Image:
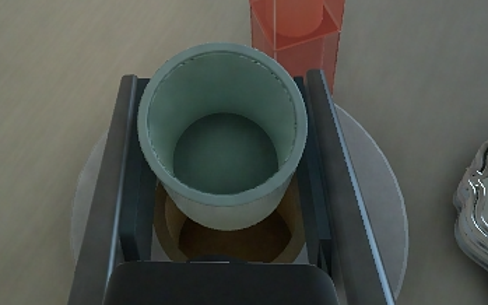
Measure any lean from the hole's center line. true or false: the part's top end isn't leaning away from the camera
true

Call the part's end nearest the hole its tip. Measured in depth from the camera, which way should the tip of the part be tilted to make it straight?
Toward the camera

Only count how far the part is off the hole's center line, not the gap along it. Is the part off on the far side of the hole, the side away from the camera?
Yes

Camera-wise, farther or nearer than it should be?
Farther
